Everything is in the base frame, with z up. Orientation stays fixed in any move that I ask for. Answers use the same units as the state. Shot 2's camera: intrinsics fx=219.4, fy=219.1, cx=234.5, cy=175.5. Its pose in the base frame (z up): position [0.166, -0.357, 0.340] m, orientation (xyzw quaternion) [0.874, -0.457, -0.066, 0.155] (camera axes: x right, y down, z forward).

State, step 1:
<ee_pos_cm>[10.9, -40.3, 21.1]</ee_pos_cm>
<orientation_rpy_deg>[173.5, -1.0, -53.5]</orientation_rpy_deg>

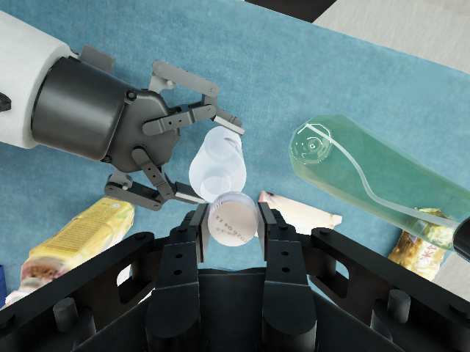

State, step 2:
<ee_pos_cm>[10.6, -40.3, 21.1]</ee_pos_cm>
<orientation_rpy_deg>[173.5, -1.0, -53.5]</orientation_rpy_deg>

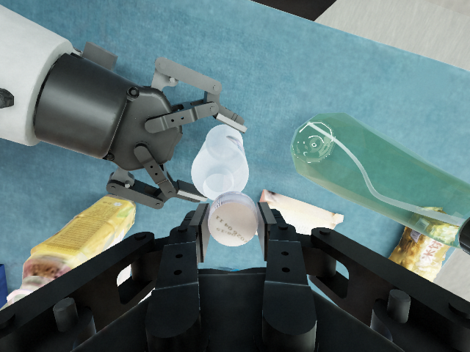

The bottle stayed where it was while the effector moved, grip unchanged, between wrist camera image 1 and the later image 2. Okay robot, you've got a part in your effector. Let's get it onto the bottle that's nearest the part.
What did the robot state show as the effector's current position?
[10.6, -40.3, 21.1]
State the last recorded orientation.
[173.5, -1.0, -53.5]
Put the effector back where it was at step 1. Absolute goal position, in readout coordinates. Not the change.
[10.9, -40.3, 21.1]
